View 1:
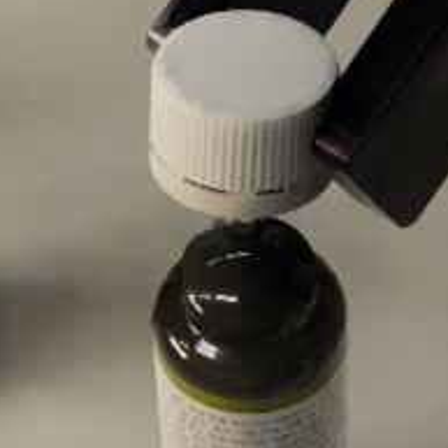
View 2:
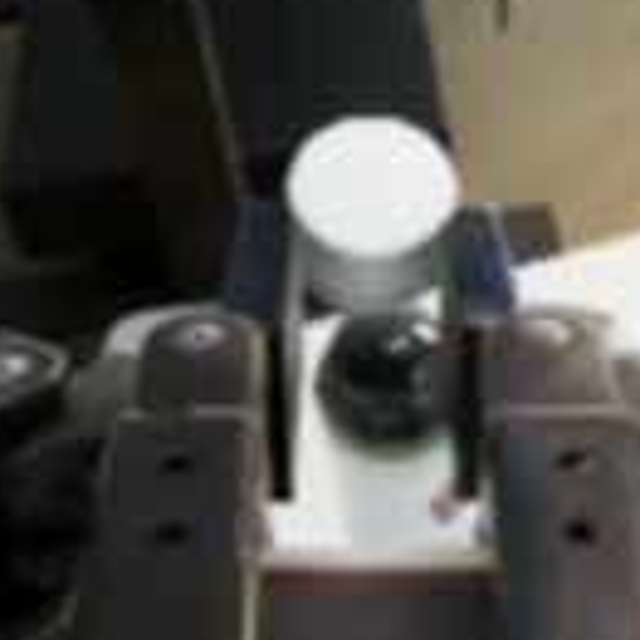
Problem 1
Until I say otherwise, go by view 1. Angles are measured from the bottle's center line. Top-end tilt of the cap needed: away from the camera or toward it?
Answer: The top end needs tilting 12° toward the camera.
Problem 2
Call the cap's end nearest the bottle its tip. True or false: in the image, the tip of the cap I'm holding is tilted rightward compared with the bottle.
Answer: False
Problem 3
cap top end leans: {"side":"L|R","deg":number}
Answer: {"side":"R","deg":3}
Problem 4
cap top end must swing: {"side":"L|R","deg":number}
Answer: {"side":"L","deg":3}
